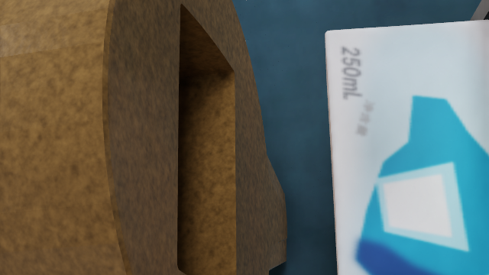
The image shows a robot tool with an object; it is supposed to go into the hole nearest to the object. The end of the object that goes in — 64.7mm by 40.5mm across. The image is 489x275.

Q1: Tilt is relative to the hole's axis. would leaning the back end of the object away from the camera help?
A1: no
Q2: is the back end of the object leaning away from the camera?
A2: yes
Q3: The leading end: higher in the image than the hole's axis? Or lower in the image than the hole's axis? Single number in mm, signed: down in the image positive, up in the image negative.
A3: +7.6
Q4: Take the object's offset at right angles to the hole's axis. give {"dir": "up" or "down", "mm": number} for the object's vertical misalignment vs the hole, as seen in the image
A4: {"dir": "down", "mm": 7.6}
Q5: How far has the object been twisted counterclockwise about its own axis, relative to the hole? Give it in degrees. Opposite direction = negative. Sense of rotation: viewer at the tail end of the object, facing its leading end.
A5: +7
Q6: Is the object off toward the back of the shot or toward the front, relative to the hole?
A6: Toward the back
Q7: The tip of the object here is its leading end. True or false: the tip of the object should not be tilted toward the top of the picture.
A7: True
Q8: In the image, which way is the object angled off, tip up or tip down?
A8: Tip up
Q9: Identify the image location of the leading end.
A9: [331, 171]
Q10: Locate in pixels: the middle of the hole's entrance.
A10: [209, 155]
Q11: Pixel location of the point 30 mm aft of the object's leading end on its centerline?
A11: [449, 165]
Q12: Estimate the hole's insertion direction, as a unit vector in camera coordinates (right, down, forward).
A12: [-0.96, 0.11, 0.27]
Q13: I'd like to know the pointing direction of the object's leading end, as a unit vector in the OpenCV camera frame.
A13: [-0.99, 0.06, 0.09]
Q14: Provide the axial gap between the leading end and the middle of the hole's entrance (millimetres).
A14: 31.5 mm
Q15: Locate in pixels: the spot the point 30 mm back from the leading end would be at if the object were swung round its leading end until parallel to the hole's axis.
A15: [450, 159]
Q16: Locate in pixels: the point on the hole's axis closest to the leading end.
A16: [326, 142]
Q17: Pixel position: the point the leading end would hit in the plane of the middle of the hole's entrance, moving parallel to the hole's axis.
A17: [216, 183]
